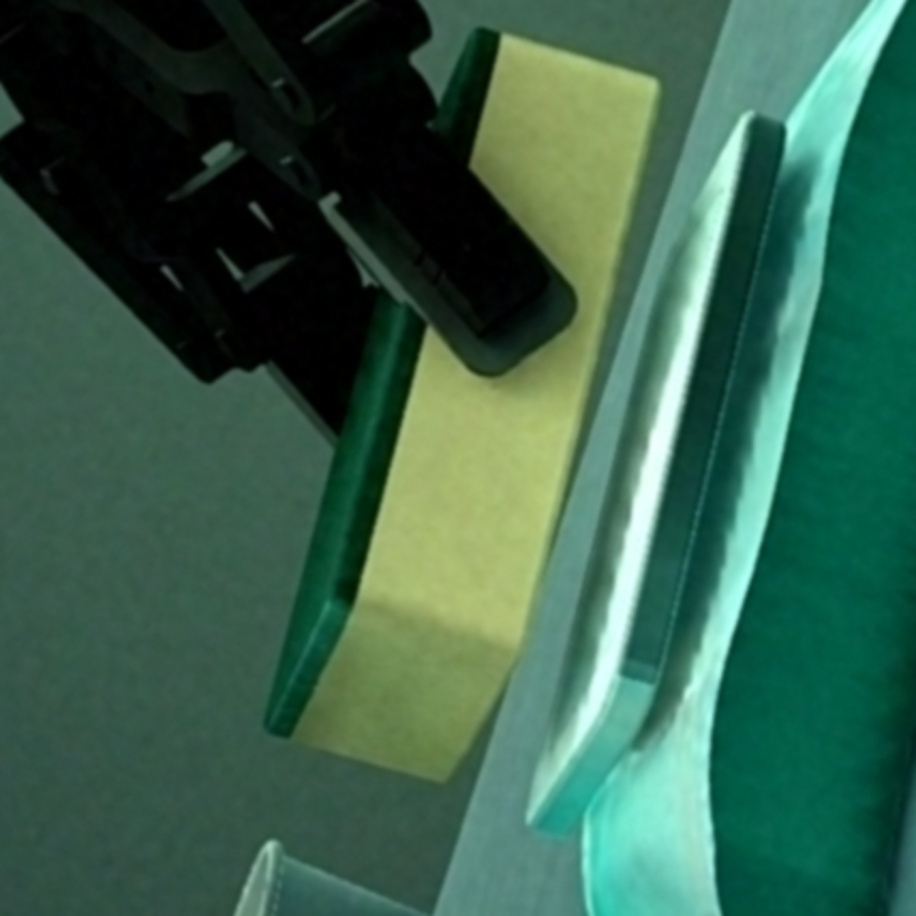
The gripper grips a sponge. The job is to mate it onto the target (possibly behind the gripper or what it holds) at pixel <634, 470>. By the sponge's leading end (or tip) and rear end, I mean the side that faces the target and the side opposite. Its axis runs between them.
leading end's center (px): [556, 433]
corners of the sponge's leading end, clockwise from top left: [670, 65], [523, 662], [444, 797], [586, 226]
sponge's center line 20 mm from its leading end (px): [437, 398]
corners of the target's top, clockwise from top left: [753, 92], [606, 708], [517, 840], [659, 255]
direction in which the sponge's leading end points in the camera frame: [0.95, 0.28, 0.11]
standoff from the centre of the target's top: 11 mm
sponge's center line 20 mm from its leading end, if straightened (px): [437, 398]
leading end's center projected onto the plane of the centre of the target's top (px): [622, 452]
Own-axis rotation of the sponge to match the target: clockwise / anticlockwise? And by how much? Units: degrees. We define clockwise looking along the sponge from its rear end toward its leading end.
1.7° clockwise
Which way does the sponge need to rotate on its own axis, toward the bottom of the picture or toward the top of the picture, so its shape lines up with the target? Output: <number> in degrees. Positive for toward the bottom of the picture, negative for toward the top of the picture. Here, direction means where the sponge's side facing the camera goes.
1.7
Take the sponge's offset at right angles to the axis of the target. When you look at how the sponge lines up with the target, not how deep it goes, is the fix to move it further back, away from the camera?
No
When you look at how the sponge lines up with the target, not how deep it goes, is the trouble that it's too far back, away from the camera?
Yes
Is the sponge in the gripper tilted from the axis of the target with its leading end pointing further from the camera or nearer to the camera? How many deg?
0.2° nearer
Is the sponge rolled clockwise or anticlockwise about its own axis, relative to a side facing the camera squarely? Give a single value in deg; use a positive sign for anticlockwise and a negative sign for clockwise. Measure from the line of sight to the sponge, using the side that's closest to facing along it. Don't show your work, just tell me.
24.0
